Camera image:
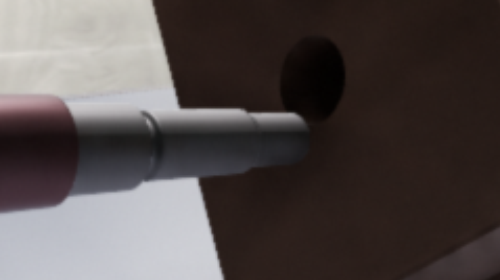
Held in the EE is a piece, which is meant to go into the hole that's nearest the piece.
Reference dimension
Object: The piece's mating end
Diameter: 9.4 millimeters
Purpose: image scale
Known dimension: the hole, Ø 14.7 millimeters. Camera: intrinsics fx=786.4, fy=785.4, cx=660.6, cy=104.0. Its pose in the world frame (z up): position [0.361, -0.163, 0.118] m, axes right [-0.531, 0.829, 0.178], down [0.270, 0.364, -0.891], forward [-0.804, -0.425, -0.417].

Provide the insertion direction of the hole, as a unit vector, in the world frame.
[-0.93, 0.00, -0.37]
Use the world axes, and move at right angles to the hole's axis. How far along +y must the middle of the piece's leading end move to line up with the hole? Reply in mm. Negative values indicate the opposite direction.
-5
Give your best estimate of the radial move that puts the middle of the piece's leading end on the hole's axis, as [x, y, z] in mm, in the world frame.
[-3.1, -4.8, 7.7]
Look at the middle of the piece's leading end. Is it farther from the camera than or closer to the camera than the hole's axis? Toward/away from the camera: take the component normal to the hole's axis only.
closer
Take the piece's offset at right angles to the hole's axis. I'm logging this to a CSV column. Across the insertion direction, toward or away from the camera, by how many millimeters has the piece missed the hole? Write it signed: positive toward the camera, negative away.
2
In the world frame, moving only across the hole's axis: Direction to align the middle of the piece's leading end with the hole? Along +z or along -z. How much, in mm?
8 mm +z
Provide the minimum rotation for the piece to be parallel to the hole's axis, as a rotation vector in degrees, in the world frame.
[0, -6, 1]
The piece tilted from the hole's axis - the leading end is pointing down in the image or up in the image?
up
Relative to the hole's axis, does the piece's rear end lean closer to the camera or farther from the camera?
farther
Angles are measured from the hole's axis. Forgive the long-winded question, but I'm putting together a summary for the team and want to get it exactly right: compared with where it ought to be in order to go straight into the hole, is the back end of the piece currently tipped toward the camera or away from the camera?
Away
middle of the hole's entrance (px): (311,80)
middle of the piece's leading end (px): (297,138)
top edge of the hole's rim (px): (316,35)
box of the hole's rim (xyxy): [279, 35, 345, 125]
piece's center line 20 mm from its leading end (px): (164,145)
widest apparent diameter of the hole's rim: 91 px
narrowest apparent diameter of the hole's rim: 65 px
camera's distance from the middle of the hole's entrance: 13.9 cm
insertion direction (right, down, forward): [0.43, 0.08, 0.90]
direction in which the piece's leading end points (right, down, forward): [0.48, -0.01, 0.88]
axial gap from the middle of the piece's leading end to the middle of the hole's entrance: 3 mm
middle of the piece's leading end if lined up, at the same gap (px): (294,78)
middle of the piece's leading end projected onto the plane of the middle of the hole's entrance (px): (314,139)
